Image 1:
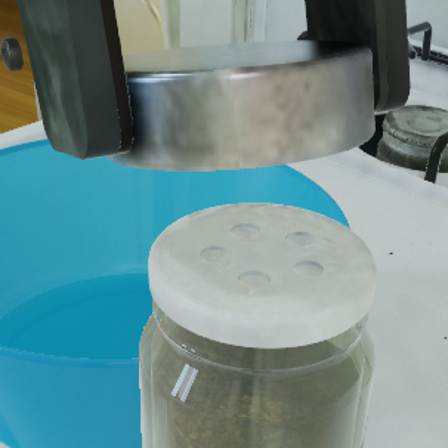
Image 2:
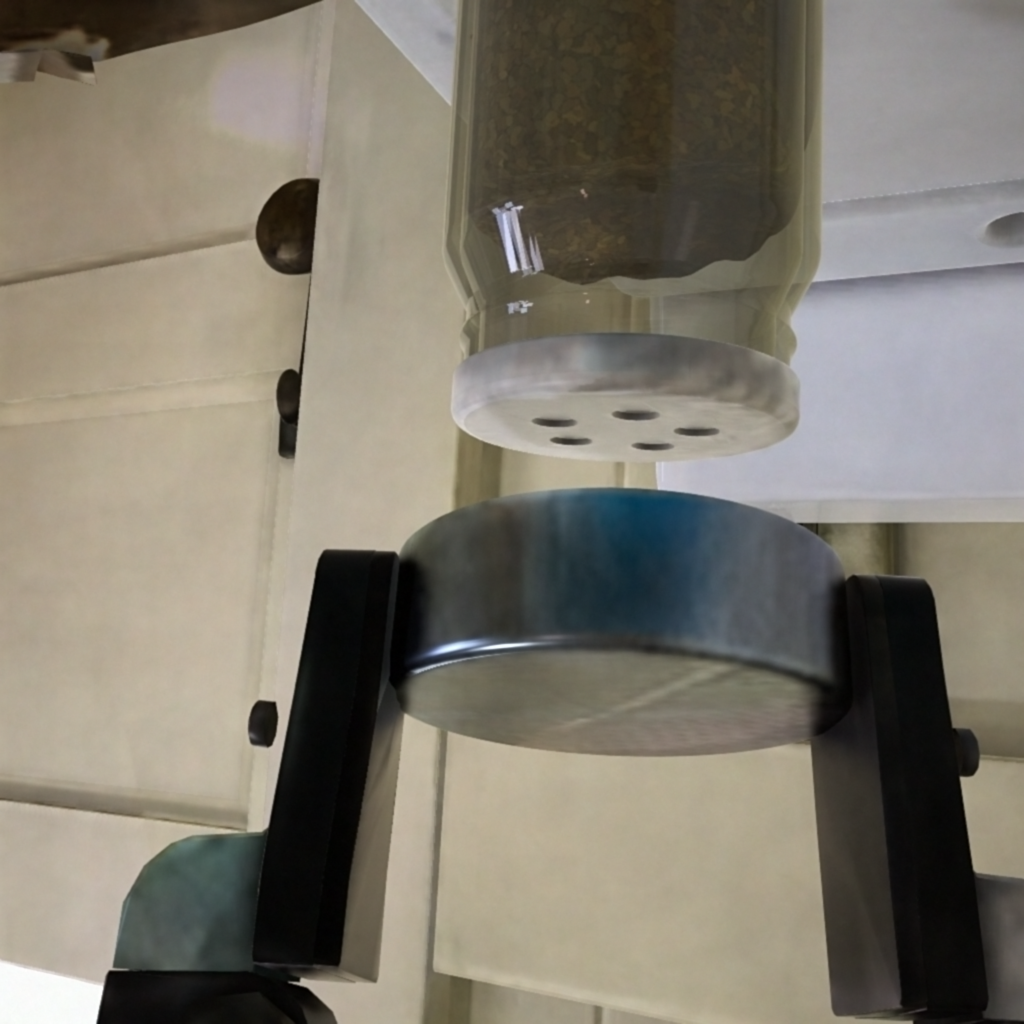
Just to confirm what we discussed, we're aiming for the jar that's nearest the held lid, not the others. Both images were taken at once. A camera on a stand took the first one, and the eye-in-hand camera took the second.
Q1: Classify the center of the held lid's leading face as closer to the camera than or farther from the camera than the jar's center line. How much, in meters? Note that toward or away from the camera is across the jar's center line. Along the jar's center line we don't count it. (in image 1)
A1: farther, 0.0072 m
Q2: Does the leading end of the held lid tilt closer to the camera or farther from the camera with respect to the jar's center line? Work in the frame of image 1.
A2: closer
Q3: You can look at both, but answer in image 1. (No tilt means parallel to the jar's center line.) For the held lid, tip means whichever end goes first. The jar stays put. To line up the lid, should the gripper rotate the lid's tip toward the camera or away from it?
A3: Rotate the tip 13° away from the camera.
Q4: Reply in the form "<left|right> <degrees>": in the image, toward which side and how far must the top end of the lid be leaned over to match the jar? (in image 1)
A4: right 8
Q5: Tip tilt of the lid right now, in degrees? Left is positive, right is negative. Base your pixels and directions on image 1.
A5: -8°
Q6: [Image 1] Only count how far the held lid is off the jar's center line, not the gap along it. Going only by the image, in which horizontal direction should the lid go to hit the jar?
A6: Rightward
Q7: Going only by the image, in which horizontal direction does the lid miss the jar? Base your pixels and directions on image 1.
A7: Leftward
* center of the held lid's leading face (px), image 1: (240, 141)
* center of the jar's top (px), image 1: (264, 253)
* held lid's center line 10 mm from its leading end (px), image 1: (234, 79)
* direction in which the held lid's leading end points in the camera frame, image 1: [0.05, 0.94, 0.34]
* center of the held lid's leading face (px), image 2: (616, 576)
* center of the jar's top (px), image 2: (621, 431)
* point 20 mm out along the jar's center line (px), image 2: (615, 610)
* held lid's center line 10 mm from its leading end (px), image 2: (613, 672)
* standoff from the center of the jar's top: 0.0171 m
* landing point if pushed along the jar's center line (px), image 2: (622, 413)
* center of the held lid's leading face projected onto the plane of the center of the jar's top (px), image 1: (236, 230)
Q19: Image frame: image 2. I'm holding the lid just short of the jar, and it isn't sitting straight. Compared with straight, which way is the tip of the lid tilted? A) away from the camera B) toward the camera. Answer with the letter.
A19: A
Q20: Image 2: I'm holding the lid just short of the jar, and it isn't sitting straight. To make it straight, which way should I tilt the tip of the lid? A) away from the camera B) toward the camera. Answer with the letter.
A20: B
